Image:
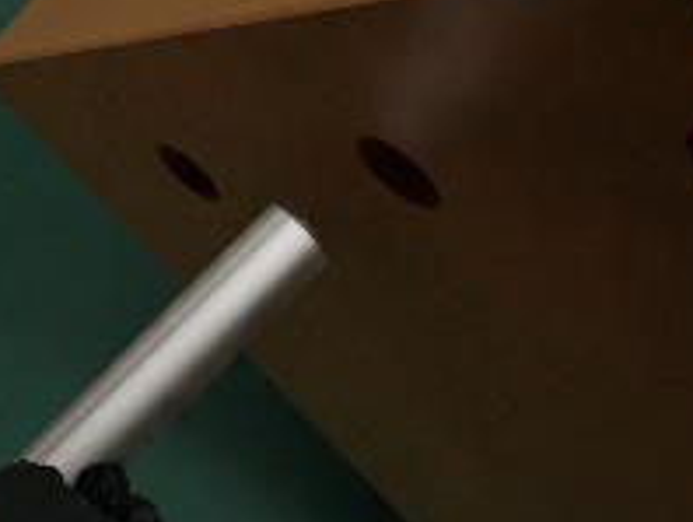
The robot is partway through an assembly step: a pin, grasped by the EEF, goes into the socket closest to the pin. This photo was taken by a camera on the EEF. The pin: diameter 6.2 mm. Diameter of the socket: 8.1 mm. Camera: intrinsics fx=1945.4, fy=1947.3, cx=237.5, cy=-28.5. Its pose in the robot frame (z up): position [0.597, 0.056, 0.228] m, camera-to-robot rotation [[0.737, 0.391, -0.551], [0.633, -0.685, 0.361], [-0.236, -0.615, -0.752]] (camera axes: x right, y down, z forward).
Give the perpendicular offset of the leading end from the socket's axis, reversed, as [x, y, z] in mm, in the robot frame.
[4.3, 0.0, 2.2]

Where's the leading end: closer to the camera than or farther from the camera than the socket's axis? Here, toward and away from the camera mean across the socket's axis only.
Farther

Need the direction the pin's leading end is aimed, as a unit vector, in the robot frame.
[0.15, 0.98, 0.11]

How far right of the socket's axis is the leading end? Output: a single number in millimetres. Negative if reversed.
-3

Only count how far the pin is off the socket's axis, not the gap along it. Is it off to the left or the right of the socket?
left

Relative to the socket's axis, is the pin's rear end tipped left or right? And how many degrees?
Left, 4.6°

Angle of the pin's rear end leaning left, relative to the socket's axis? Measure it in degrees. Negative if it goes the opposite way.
+4.6

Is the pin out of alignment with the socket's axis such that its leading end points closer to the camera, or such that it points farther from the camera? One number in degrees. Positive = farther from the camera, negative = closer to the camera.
-9.8

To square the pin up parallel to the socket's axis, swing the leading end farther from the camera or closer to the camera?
Farther

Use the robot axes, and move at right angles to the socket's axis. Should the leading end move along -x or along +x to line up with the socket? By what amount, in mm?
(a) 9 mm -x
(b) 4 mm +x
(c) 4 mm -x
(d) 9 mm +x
b
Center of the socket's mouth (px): [397, 172]
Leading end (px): [305, 227]
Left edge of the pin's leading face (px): [277, 198]
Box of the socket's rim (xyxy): [356, 135, 440, 209]
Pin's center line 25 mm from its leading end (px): [69, 465]
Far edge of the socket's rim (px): [386, 185]
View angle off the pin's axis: 83.0°
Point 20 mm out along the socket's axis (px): [230, 373]
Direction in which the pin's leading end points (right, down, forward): [0.71, -0.68, 0.19]
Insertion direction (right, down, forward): [0.63, -0.68, 0.36]

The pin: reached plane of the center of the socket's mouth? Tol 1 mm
No
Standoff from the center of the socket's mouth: 7 mm
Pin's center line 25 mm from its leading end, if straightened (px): [90, 482]
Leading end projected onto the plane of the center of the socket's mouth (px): [360, 163]
